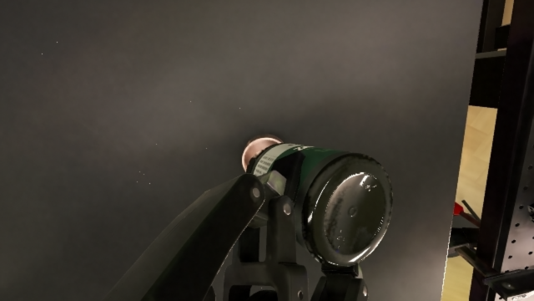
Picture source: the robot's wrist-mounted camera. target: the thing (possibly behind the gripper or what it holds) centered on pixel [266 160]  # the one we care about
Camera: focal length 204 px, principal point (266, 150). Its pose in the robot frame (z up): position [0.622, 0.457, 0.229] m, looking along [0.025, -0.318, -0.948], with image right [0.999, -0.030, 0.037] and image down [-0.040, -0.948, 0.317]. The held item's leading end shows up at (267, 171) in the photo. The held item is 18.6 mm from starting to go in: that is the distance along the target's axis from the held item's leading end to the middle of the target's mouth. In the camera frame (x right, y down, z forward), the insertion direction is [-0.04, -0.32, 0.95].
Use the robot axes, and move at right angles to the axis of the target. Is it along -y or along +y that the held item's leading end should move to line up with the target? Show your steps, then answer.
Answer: Move right ≈ -1.0 mm, along [1.00, 0.06, 0.00]
Move to the far side ≈ -4.8 mm, along [0.06, -1.00, 0.00]
y: -1.0 × 0.06 + -4.8 × -1.0 = 4.7 mm
=> +y
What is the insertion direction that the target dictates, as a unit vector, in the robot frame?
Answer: [0.00, 0.00, -1.00]
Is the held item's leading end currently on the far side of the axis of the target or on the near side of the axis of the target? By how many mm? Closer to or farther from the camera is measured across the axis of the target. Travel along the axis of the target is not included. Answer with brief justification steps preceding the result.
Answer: Leading end at (267, 171), target at (266, 160)
Gap along the axis ≈ 18.6 mm
Pushed straight in, it lands at (267, 164)
Its miss has a component of 4.0 px to the far side
Scale that way ≈ 0.84 px/mm
Offset = 4.0 / 0.84 = 4.8 mm
=> Far side, 4.8 mm
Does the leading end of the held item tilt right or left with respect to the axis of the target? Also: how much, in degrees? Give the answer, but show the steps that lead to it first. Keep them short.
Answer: Leading end at (267, 171)
50 mm back along its center line: (293, 183)
If it were straight, that would be at (270, 197)
The difference has a component of 24.7 px right
At about 1.24 px/mm, that's 24.7 / 1.24 = 19.9 mm
Its rear end leans asin(19.9 / 50) = 23° that way, so its leading end points left
=> Left, 23°
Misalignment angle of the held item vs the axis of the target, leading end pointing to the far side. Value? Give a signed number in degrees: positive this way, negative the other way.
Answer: +10
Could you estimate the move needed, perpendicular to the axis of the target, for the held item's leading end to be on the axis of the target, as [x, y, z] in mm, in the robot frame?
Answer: [-1.2, 4.7, 0.0]
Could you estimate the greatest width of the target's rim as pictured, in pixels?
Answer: 44 px
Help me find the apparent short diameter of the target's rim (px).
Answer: 40 px
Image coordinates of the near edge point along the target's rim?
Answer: (264, 139)
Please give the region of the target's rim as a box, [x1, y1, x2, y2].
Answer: [243, 139, 287, 180]
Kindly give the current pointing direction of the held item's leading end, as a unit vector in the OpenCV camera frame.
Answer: [-0.42, -0.10, 0.90]
